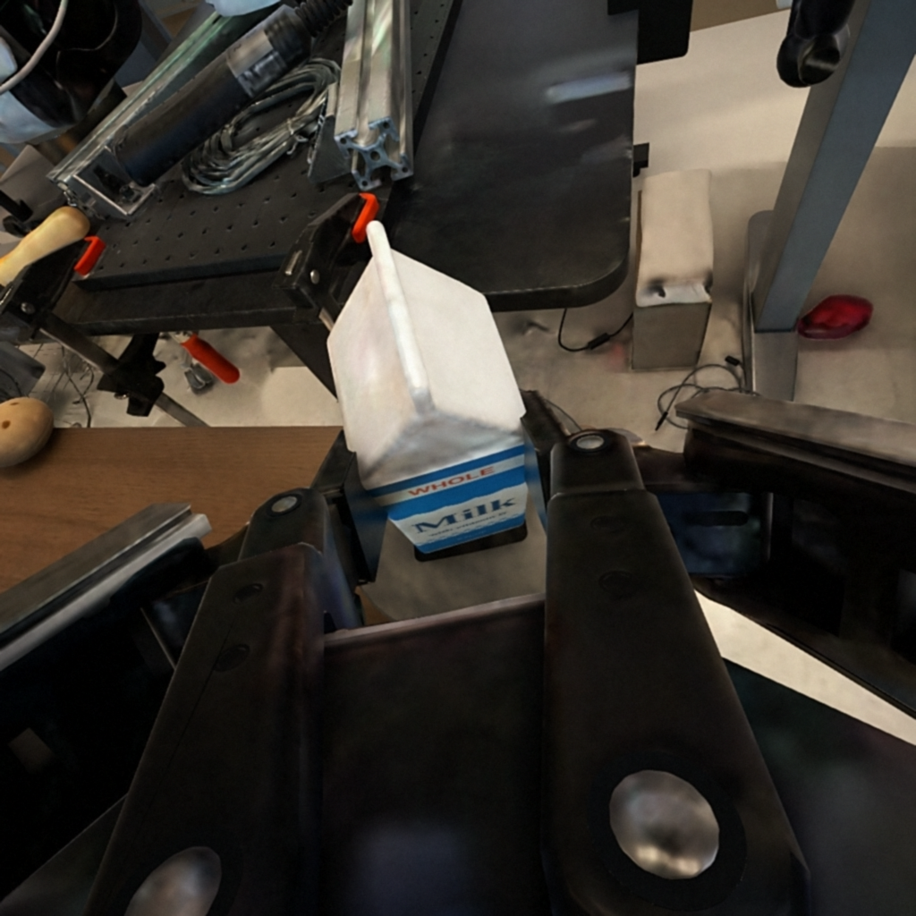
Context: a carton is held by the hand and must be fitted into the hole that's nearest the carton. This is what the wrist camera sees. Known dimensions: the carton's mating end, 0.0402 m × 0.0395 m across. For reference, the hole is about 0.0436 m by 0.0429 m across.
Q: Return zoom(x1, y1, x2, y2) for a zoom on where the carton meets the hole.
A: zoom(160, 220, 690, 750)
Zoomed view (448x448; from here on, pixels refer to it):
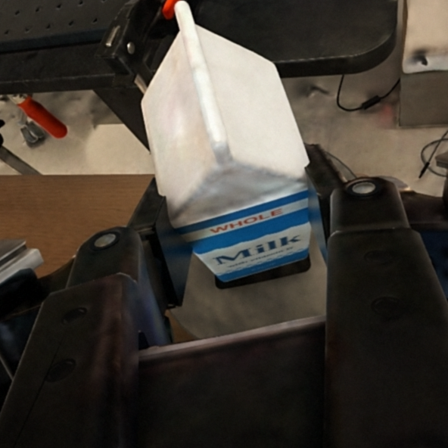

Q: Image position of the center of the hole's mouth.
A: (257, 234)

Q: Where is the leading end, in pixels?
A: (253, 228)

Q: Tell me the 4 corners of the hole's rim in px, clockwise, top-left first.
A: (209, 203), (295, 181), (313, 271), (215, 291)

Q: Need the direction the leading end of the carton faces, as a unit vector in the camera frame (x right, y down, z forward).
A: [0.11, 0.36, 0.93]

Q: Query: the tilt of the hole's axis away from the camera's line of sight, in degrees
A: 27°

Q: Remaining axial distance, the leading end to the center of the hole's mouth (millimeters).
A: 6.3 mm

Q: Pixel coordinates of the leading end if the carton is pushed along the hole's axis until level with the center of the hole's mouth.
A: (257, 233)

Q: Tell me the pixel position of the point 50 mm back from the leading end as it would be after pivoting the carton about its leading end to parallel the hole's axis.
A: (210, 170)

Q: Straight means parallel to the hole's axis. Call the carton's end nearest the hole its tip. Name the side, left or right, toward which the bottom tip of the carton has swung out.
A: left

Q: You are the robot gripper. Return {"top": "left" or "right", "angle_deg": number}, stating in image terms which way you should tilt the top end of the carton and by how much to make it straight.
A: {"top": "left", "angle_deg": 10}

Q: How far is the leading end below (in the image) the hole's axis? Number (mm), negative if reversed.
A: -0.5

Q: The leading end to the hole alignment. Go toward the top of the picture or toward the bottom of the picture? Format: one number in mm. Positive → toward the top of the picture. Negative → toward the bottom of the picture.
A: -0.5

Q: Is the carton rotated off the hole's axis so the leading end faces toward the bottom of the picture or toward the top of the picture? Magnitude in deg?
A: Up, 6°

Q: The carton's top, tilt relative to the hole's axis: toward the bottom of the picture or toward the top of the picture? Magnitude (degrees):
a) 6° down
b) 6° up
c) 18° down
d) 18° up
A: a

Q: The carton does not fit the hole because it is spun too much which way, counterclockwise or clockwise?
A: counterclockwise

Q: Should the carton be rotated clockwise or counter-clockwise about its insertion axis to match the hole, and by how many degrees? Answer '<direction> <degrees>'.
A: clockwise 7

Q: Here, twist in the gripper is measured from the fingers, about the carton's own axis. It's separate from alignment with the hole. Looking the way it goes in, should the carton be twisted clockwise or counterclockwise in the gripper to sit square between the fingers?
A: It should be twisted clockwise in the gripper.

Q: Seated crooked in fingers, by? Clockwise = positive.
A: -5°
